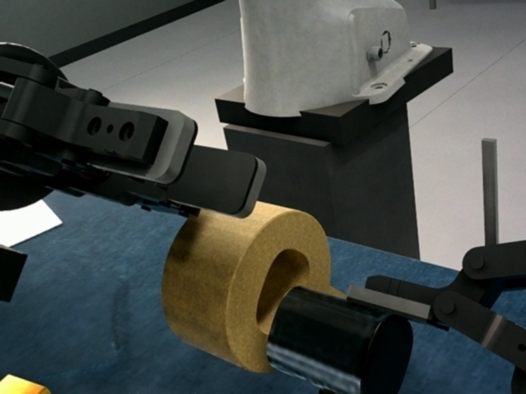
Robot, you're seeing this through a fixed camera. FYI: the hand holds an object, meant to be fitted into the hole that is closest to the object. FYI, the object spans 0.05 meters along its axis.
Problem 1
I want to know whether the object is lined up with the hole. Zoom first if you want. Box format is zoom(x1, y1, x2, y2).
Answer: zoom(200, 174, 420, 394)
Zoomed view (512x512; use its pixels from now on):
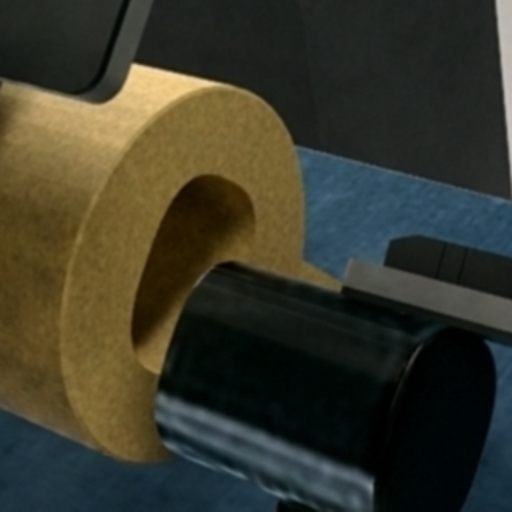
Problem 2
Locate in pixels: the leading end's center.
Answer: (220, 360)
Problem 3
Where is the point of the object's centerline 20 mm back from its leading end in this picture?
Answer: (302, 389)
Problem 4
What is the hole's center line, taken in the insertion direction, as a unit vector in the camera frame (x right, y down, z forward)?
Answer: [-0.76, -0.17, 0.63]
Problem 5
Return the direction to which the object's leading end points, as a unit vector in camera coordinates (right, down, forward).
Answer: [-0.70, -0.12, 0.70]
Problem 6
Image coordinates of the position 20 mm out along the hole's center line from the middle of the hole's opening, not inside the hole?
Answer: (280, 304)
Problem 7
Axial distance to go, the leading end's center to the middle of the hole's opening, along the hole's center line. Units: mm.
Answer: 10.5 mm
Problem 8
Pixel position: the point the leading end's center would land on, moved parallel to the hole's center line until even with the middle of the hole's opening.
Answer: (177, 344)
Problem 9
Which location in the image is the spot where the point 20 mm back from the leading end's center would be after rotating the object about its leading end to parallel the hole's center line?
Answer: (308, 392)
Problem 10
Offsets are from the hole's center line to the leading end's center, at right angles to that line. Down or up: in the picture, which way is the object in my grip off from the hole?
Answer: down
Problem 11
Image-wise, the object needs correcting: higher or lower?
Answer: Higher
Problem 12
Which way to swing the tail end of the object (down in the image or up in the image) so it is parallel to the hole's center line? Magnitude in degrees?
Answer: 1° down
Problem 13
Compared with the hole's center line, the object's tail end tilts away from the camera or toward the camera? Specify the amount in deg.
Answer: 6° toward
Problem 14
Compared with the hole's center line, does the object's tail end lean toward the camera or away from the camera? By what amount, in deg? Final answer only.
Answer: 6° toward
